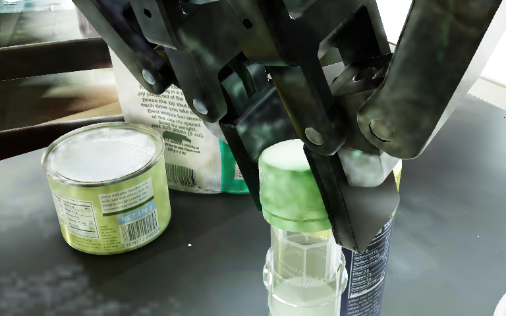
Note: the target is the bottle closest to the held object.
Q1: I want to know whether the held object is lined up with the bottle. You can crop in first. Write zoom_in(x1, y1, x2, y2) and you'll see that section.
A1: zoom_in(270, 110, 420, 260)
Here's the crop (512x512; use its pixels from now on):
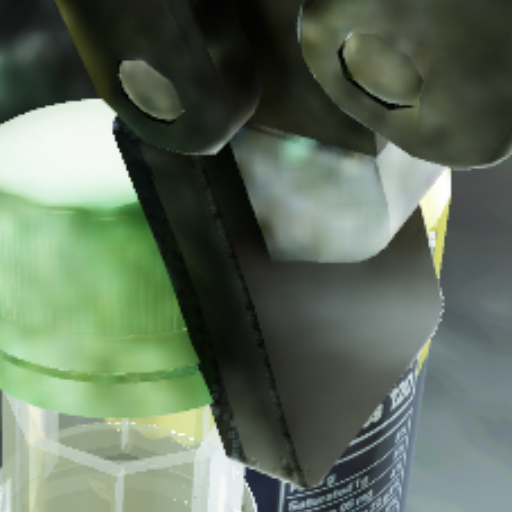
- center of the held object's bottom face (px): (124, 343)
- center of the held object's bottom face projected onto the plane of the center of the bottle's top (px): (122, 393)
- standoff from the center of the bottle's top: 5 mm
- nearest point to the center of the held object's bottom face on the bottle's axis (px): (126, 345)
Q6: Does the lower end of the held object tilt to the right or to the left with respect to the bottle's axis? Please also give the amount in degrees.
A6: right, 3.7°
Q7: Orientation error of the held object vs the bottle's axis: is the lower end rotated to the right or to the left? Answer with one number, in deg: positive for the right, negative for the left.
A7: +3.7
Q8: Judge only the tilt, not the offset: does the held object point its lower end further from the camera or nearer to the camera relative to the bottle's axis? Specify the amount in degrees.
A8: nearer, 9.0°
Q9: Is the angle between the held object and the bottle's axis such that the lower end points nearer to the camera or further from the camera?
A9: nearer
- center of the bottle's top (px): (124, 394)
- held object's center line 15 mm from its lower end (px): (117, 179)
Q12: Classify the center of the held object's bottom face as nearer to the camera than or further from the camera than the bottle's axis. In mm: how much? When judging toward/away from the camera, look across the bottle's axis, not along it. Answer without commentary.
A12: 0 mm
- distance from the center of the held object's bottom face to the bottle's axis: 0 mm
